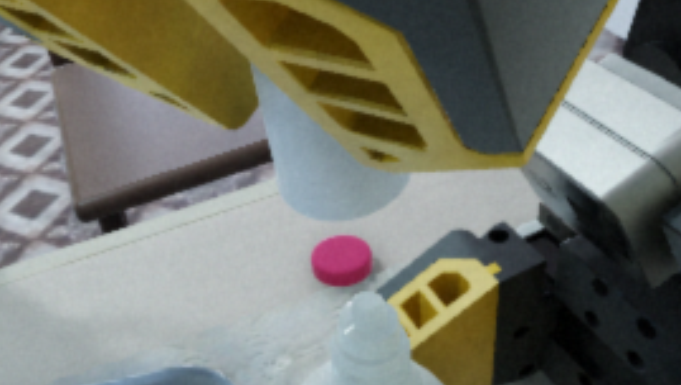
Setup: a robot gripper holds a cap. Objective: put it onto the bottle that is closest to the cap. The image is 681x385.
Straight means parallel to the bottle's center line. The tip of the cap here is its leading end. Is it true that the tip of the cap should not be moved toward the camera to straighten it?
No

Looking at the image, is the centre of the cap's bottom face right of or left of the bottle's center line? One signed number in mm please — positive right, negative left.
-2.9

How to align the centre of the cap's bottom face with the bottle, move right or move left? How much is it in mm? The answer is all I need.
right, 2.9 mm

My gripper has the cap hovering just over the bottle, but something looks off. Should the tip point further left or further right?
Further left.

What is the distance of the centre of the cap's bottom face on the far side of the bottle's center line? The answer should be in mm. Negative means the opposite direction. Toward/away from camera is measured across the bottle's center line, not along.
2.3

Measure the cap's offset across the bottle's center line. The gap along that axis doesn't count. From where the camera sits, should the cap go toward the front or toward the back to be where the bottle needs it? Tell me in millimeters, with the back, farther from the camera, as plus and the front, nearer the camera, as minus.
-2.3 mm

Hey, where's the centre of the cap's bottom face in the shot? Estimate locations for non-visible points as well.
(343, 169)

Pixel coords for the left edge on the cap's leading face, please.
(277, 179)

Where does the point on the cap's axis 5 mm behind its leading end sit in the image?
(339, 151)

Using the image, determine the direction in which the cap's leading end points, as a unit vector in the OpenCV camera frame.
[0.33, 0.58, 0.75]

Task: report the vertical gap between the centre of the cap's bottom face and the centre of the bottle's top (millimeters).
33.9 mm

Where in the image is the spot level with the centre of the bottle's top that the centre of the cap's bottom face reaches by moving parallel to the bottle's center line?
(353, 292)
